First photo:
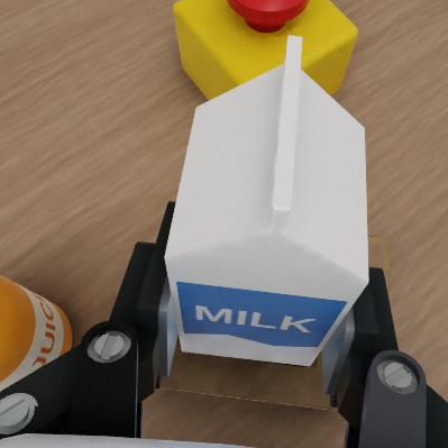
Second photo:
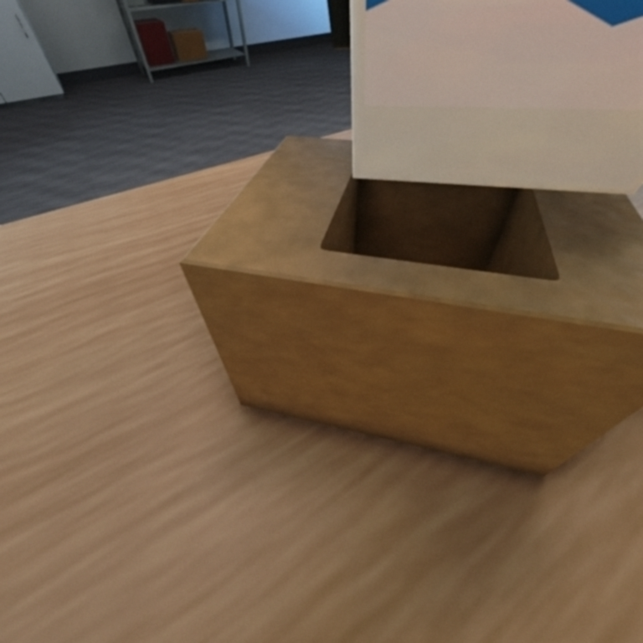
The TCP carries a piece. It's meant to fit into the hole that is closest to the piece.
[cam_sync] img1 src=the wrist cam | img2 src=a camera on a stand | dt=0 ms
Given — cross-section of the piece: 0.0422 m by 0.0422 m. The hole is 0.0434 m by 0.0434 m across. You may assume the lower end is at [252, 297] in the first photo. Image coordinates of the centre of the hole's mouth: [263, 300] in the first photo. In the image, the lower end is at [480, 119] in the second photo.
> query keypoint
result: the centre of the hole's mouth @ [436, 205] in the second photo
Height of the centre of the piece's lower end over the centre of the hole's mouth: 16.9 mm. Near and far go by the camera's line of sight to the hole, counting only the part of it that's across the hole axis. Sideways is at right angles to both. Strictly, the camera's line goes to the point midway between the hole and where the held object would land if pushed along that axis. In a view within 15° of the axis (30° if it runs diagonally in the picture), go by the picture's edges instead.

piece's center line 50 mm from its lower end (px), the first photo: [265, 230]
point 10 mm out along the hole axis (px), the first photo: [265, 295]
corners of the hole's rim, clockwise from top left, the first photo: [215, 237], [325, 251], [317, 368], [197, 353]
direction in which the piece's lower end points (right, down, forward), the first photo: [-0.08, 0.54, 0.84]
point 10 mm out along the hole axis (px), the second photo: [447, 159]
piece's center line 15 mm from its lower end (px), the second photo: [510, 17]
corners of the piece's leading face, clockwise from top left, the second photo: [384, 70], [585, 69], [634, 197], [351, 180]
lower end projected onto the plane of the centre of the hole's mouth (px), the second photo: [456, 201]
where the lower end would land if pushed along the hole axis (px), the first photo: [251, 305]
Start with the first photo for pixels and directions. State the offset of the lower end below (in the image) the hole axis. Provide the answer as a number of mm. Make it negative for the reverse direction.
2.0
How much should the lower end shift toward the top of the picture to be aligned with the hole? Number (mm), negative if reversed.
2.0
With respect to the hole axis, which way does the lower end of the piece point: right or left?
left
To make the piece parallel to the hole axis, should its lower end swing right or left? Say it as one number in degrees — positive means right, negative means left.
2
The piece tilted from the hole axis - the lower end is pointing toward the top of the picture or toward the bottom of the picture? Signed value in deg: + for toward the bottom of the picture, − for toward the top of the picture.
9
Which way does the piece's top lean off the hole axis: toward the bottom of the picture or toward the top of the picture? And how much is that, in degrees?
up, 9°
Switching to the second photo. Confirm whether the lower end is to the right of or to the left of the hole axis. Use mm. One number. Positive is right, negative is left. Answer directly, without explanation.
4.2
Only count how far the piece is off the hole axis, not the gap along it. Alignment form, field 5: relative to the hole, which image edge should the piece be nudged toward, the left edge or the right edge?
Left edge
